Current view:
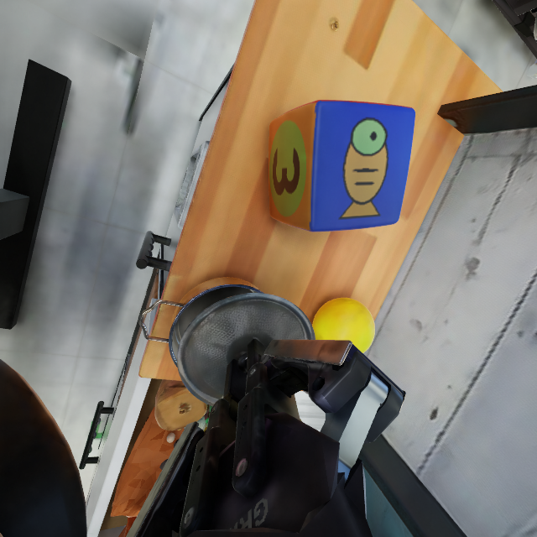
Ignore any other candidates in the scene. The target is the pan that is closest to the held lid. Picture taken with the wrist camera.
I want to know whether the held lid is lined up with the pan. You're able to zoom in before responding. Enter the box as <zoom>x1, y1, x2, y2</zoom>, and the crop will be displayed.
<zoom>90, 180, 370, 460</zoom>
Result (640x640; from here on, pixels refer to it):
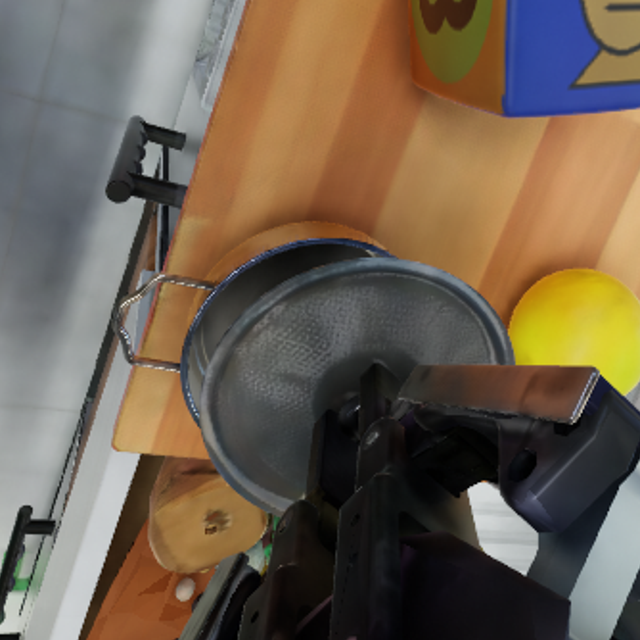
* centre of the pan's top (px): [317, 359]
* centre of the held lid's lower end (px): [364, 398]
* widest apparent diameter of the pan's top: 267 px
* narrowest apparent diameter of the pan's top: 218 px
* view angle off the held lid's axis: 38 deg
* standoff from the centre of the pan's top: 46 mm
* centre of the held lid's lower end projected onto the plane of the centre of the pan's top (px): [330, 326]
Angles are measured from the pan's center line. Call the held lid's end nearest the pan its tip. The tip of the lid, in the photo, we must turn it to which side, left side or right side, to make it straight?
left
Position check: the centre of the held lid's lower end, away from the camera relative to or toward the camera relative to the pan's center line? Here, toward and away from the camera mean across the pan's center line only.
toward
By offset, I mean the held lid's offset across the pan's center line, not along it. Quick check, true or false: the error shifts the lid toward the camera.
True
